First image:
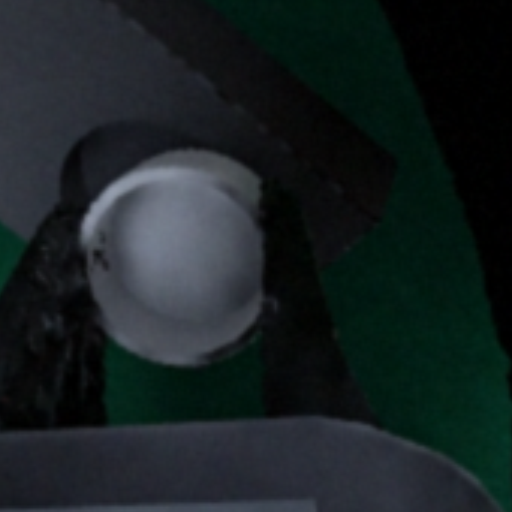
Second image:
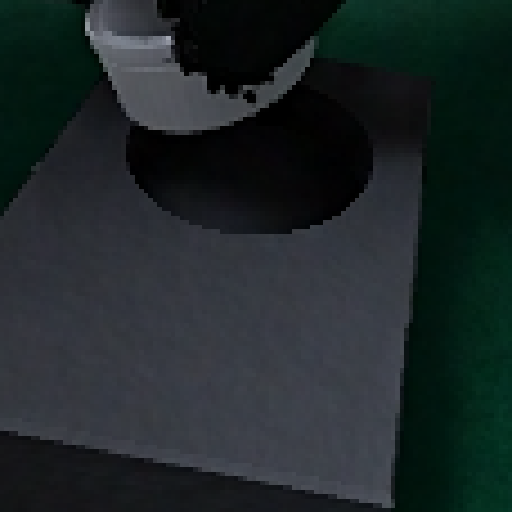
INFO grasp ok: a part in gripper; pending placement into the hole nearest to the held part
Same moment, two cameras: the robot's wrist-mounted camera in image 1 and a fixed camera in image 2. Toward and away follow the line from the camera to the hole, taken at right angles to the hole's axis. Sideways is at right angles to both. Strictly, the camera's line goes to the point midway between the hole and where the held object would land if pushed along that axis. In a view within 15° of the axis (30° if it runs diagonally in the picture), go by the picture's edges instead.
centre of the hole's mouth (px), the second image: (253, 145)
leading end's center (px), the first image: (194, 239)

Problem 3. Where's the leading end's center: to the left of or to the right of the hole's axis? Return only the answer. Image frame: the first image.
right

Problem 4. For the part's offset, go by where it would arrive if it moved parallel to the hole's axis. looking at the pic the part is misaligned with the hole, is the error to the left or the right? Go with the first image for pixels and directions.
to the right
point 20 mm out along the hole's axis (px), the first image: (109, 284)

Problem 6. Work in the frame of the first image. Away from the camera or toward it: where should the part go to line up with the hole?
Away from it

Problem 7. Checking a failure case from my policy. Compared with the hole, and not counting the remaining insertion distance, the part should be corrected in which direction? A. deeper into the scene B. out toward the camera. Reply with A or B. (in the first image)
A
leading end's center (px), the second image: (222, 69)

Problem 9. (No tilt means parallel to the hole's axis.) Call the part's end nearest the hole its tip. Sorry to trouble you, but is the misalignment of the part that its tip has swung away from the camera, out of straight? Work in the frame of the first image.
Yes

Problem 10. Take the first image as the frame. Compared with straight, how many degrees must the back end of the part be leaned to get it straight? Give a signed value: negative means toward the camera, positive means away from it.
+22°
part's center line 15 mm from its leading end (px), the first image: (177, 268)
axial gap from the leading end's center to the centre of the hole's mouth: 7.5 mm
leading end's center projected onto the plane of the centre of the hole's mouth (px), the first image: (208, 213)
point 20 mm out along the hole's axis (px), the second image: (268, 28)
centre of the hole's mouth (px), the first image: (155, 213)
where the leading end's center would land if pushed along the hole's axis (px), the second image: (217, 110)
